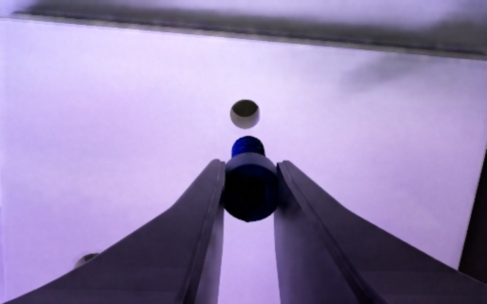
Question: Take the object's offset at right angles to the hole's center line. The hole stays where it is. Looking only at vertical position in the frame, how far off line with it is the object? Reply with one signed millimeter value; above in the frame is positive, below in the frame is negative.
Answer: -1.6 mm
